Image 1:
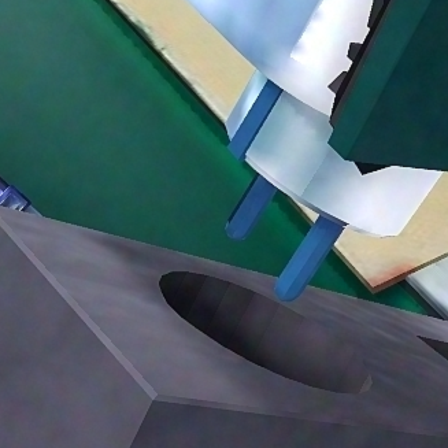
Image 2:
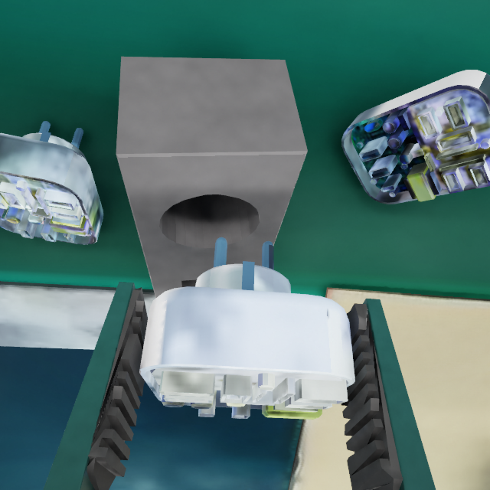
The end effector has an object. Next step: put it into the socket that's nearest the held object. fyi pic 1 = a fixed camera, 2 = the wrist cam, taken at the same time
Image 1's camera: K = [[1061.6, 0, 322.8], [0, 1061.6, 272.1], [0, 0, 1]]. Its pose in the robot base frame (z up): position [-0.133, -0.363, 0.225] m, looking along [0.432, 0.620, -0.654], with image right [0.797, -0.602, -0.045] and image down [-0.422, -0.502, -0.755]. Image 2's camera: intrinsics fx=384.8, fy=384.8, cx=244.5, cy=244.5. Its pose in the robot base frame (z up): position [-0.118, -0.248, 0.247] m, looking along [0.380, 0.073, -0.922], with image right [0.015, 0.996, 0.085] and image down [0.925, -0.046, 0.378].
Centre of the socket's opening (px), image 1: (267, 329)
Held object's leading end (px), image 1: (256, 267)
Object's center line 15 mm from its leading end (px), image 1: (299, 199)
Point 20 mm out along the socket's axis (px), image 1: (320, 225)
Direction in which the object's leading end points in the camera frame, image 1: [-0.53, 0.79, 0.31]
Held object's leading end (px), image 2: (245, 240)
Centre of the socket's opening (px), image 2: (210, 224)
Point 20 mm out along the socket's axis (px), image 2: (214, 269)
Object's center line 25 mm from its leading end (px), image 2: (242, 297)
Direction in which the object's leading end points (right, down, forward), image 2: [0.03, -0.87, 0.49]
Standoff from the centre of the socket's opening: 0.59 cm
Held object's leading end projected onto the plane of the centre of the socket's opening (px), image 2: (243, 227)
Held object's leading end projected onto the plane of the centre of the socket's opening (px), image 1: (241, 295)

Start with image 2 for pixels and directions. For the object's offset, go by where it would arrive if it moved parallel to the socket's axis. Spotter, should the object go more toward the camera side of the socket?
Yes

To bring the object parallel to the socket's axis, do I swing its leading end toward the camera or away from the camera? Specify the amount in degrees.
Toward, 1.4°

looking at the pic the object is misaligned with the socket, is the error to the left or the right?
to the right

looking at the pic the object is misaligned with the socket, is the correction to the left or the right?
to the left
